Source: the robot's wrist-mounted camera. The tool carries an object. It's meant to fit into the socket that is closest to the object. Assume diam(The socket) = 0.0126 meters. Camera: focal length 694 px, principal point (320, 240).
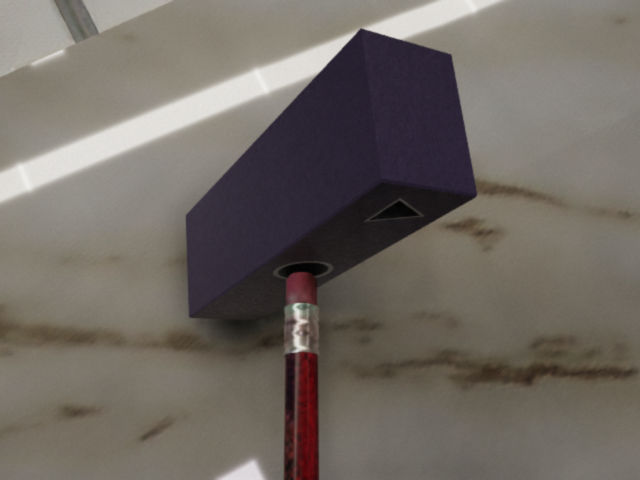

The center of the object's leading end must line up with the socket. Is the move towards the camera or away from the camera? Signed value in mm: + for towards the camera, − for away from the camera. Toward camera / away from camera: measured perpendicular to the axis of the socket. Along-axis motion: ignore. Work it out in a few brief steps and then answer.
Leading end at (301, 276), socket at (303, 270)
Gap along the axis ≈ 3.8 mm
Pushed straight in, it lands at (300, 260)
Its miss has a component of 10.0 px towards the camera
Scale that way ≈ 1.23 px/mm
Offset = 10.0 / 1.23 = 8.1 mm
Final answer: -8.1

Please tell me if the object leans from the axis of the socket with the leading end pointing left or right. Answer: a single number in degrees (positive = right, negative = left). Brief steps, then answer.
Leading end at (301, 276)
30 mm back along its center line: (301, 404)
If it were straight, that would be at (313, 405)
The difference has a component of 11.5 px left
At about 4.54 px/mm, that's 11.5 / 4.54 = 2.5 mm
Its rear end leans asin(2.5 / 30) = 5° that way, so its leading end points right
Final answer: 5

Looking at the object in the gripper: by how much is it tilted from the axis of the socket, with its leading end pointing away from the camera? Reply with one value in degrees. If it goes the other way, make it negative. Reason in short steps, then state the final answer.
If it were straight, the object would be seen about 73° from end-on
It's seen about 69° from end-on
Its rear end leans 73 - 69 = 4° towards the camera, so its leading end points away from the camera
Final answer: 4

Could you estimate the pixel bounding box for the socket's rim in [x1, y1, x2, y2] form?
[277, 262, 328, 278]

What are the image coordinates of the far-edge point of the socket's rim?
(303, 278)

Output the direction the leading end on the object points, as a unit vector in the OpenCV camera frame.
[-0.01, -0.91, 0.41]

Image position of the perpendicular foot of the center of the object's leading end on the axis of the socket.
(304, 285)
